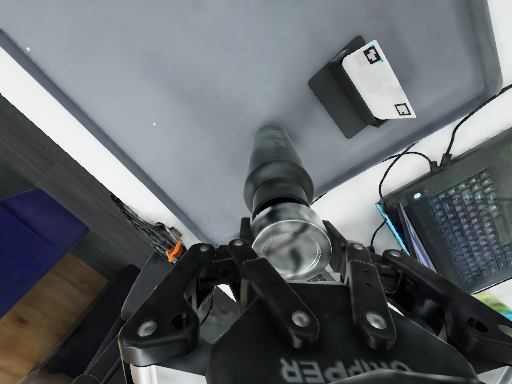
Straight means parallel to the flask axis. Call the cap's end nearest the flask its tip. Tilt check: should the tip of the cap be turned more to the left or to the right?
right
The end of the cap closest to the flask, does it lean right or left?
It leans left.
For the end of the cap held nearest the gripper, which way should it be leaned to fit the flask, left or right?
left
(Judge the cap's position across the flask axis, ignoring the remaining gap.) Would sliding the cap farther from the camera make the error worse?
Yes
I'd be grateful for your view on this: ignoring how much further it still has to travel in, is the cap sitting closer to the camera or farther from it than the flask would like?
farther
